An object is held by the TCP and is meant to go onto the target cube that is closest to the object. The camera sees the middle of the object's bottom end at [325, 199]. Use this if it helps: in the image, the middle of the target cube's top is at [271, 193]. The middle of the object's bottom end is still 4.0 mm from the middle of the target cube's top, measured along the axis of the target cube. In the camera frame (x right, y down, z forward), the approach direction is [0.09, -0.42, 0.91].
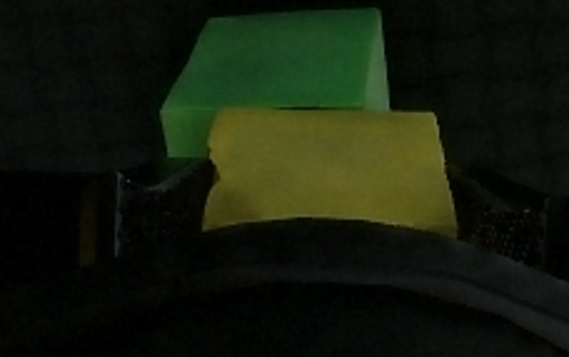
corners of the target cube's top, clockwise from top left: [155, 112], [362, 105], [380, 270], [189, 272]
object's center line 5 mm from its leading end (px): [325, 215]
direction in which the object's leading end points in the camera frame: [-0.02, -0.28, 0.96]
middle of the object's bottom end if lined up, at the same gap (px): [267, 208]
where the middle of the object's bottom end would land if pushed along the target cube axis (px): [328, 184]
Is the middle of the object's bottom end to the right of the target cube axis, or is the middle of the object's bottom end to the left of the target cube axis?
right
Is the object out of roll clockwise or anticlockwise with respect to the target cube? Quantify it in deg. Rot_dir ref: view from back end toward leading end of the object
7° clockwise
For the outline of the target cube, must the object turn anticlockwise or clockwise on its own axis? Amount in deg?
7° anticlockwise
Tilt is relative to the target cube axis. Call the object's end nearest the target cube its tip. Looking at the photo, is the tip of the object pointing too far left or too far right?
It's pointing too far left.
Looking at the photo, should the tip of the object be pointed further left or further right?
It should be pointed further right.
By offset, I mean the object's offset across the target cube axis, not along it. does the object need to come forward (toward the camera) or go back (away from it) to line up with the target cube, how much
back, 5 mm
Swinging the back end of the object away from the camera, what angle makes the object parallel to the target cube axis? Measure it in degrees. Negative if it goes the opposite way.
10
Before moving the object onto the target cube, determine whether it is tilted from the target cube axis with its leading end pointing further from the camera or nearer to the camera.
further
